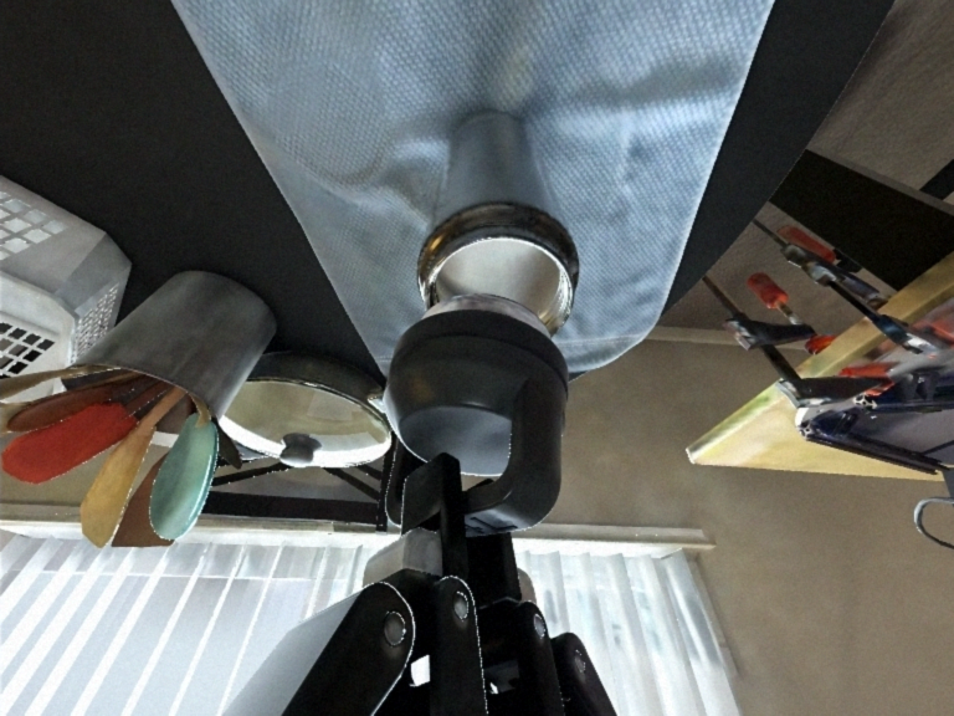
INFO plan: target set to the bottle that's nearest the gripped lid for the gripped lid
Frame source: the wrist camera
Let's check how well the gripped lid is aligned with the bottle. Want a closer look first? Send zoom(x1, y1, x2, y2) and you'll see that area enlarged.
zoom(250, 200, 660, 610)
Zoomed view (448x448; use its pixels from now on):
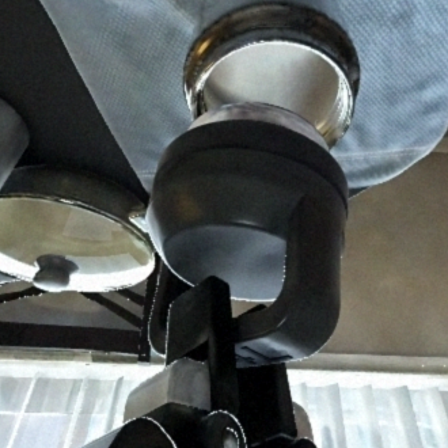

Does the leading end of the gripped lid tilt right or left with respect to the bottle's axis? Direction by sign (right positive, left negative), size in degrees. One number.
6.3

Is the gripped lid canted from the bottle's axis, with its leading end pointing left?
no

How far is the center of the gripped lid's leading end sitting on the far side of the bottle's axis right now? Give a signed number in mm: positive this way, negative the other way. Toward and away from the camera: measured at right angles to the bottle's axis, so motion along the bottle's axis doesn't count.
14.5

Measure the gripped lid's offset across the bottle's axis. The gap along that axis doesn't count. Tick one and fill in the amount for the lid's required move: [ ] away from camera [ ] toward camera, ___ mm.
Toward camera, 14.5 mm

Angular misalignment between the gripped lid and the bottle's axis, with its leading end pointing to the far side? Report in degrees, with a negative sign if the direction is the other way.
0.8

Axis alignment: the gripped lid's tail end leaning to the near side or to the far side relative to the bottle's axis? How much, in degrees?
near side, 0.8°
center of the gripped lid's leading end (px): (255, 163)
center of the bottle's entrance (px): (271, 116)
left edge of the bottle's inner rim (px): (194, 119)
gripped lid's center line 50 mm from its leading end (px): (240, 262)
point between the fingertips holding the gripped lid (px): (224, 304)
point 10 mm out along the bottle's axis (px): (272, 131)
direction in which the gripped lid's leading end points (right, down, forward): [0.12, -0.73, 0.67]
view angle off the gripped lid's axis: 46.1°
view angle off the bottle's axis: 38.9°
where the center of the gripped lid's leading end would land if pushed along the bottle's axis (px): (255, 140)
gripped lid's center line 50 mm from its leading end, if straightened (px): (255, 263)
